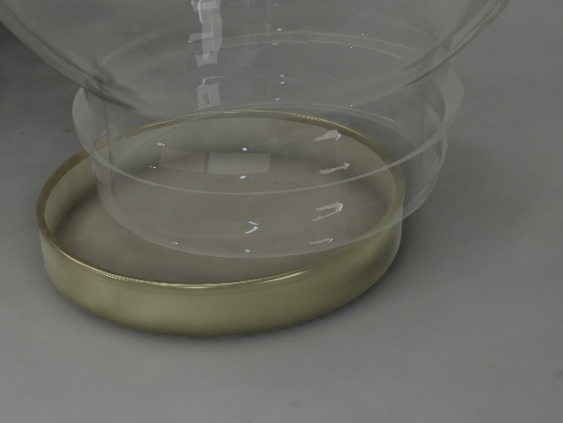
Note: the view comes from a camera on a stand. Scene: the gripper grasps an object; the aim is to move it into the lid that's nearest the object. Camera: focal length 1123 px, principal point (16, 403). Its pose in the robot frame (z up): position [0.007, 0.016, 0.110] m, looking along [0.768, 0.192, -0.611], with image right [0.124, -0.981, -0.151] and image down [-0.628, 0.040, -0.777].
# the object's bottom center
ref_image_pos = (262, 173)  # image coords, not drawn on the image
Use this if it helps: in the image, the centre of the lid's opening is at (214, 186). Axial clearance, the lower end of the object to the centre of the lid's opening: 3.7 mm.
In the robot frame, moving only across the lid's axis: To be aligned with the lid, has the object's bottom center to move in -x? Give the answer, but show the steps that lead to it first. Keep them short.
Move right ≈ -8.6 mm, along [-0.01, -1.00, 0.00]
Move away from the camera ≈ 3.4 mm, along [1.00, -0.01, 0.00]
x: -8.6 × -0.01 + 3.4 × 1.0 = 3.5 mm
Answer: no

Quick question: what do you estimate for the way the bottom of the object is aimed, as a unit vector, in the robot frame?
[-0.01, 0.00, -1.00]

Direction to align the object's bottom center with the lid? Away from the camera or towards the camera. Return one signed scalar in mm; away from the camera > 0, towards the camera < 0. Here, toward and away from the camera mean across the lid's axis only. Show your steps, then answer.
Bottom at (262, 173), lid at (214, 186)
Gap along the axis ≈ 3.7 mm
Pushed straight in, it lands at (263, 192)
Its miss has a component of 9.2 px towards the camera
Scale that way ≈ 2.68 px/mm
Offset = 9.2 / 2.68 = 3.4 mm
Answer: +3.4

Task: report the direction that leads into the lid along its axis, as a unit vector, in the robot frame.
[0.00, 0.00, -1.00]

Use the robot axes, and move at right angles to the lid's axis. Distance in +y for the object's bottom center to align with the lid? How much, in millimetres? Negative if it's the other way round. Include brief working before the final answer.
Move right ≈ -8.6 mm, along [-0.01, -1.00, 0.00]
Move away from the camera ≈ 3.4 mm, along [1.00, -0.01, 0.00]
y: -8.6 × -1.0 + 3.4 × -0.01 = 8.6 mm
Answer: +8.6

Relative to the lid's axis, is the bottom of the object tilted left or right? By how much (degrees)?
0 deg

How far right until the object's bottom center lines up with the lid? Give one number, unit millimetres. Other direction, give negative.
-8.6

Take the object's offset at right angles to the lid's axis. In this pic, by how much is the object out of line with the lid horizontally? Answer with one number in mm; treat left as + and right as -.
-8.6 mm

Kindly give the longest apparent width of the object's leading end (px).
342

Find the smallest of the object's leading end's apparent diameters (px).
155

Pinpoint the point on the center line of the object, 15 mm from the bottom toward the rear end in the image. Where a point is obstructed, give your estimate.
(261, 92)

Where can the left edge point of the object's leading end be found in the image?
(97, 185)

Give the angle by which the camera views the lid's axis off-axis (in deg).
62

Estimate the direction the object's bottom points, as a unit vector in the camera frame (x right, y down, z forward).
[0.15, 0.78, 0.60]

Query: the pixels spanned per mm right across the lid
5.6

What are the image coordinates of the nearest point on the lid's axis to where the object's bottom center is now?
(213, 168)
